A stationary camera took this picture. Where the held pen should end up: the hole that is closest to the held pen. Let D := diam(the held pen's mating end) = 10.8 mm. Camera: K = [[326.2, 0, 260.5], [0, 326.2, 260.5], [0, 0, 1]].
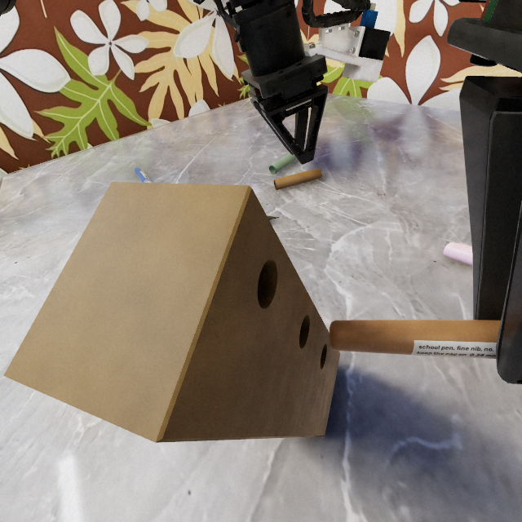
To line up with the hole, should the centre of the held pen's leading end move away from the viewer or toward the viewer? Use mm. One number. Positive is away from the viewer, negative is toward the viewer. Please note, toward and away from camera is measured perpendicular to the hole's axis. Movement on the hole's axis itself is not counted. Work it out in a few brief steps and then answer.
Leading end at [330, 335], hole at [304, 331]
Gap along the axis ≈ 8.7 mm
Pushed straight in, it lands at [304, 329]
Its miss has a component of 0.4 px toward the viewer
Scale that way ≈ 0.75 px/mm
Offset = 0.4 / 0.75 = 0.5 mm
Final answer: 0.5
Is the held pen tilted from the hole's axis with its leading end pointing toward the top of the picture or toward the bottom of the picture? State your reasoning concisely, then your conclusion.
Leading end at [330, 335]
30 mm back along its center line: [425, 337]
If it were straight, that would be at [433, 356]
The difference has a component of 18.2 px toward the top of the picture
At about 3.35 px/mm, that's 18.2 / 3.35 = 5.4 mm
Its back end leans asin(5.4 / 30) = 10° that way, so its leading end points toward the bottom of the picture
Final answer: Down
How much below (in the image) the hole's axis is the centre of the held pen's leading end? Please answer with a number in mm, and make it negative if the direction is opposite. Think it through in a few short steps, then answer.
Leading end at [330, 335], hole at [304, 331]
Gap along the axis ≈ 8.7 mm
Pushed straight in, it lands at [304, 329]
Its miss has a component of 1.9 px toward the top of the picture
Scale that way ≈ 3.02 px/mm
Offset = 1.9 / 3.02 = 0.6 mm
Final answer: -0.6
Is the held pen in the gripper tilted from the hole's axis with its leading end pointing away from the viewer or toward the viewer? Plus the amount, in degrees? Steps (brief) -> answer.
If it were straight, the held pen would be seen about 80° from end-on
It's seen about 98° from end-on
Its back end leans 98 - 80 = 18° away from the viewer, so its leading end points toward the viewer
Final answer: 18° toward
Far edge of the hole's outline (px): [308, 332]
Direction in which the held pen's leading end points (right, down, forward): [-1.00, -0.01, 0.08]
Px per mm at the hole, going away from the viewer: 0.7
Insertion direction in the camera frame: [-0.91, -0.12, 0.40]
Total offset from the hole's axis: 0.8 mm
